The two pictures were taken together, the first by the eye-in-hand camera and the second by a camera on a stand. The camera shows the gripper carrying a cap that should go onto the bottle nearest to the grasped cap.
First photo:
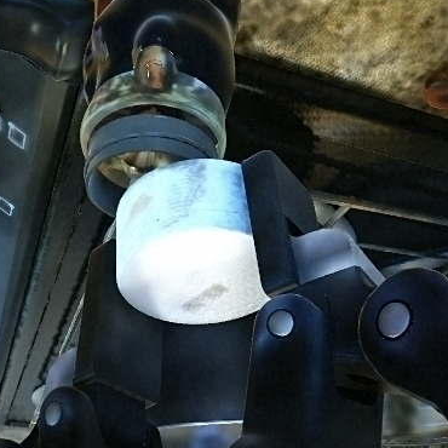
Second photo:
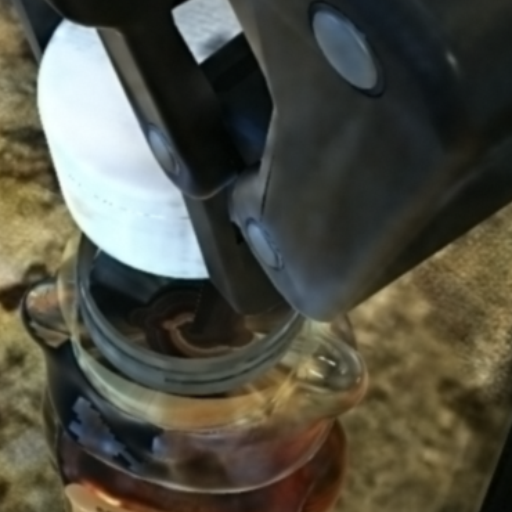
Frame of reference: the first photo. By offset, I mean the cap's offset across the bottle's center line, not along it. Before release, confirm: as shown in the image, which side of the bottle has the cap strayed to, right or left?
Right

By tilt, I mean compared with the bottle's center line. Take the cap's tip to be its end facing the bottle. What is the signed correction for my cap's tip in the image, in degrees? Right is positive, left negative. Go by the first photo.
3°

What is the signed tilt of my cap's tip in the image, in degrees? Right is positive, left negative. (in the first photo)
-3°

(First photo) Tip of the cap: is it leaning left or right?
Left.

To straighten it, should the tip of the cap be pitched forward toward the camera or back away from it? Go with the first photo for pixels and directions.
The tip should be pitched forward toward the camera.

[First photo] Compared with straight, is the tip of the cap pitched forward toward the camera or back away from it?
The tip is pitched back away from the camera.
